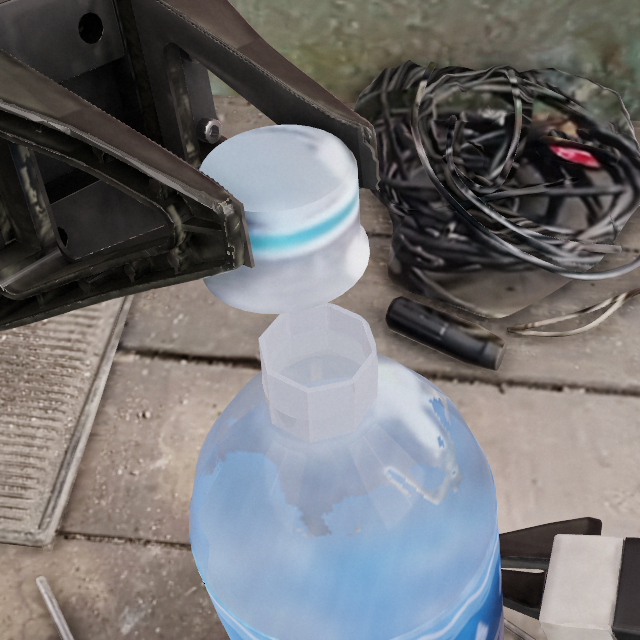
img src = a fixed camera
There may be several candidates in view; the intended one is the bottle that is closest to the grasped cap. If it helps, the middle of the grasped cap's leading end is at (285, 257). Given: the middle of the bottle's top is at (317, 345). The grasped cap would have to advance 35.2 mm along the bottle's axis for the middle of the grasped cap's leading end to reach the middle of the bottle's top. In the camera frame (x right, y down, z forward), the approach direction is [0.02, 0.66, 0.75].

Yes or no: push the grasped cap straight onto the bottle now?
No. Tilt the grasped cap's back end 3 deg right and 5 deg to the near side, pivoting on its bottom. Shift the grasped cap 6 mm right and 6 mm to the far side. Then guide it straight on.
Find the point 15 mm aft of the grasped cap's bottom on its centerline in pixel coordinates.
(277, 197)
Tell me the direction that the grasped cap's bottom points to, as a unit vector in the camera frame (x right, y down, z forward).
[0.07, 0.71, 0.70]
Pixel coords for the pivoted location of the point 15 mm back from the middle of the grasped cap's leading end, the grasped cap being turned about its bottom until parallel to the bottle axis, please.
(281, 201)
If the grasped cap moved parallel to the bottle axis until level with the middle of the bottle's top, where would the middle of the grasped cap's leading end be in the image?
(292, 365)
